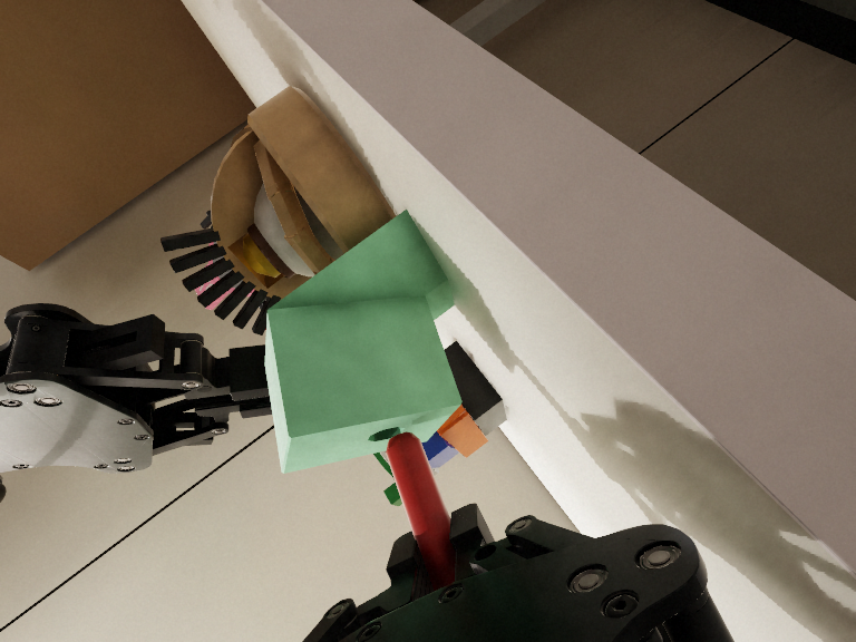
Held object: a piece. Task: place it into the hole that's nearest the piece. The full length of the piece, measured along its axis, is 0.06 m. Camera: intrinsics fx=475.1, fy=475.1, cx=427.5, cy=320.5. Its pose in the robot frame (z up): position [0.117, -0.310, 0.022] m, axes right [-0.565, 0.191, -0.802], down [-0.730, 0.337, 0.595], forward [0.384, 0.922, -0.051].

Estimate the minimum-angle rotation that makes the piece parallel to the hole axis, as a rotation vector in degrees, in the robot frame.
[-1, 5, -2]
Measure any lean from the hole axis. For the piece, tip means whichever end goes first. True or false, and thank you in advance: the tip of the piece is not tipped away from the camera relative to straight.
False
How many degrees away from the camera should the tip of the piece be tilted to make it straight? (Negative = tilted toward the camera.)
-4°
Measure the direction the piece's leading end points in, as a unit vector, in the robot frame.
[0.97, 0.11, -0.21]
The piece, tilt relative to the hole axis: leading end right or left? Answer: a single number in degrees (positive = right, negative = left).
-4
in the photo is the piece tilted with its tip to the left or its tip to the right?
left
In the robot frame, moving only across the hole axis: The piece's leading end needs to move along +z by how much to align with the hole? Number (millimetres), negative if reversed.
4
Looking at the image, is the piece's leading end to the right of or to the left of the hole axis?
right
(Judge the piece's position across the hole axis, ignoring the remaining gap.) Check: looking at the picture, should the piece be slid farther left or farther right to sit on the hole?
Farther left
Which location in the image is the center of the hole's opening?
(386, 434)
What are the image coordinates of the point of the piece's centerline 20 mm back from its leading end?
(423, 503)
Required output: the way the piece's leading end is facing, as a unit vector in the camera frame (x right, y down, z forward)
[-0.36, -0.80, 0.48]
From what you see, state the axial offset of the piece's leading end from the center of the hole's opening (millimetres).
3
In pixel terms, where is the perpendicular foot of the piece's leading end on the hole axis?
(388, 443)
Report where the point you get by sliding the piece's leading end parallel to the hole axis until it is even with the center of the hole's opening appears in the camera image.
(397, 428)
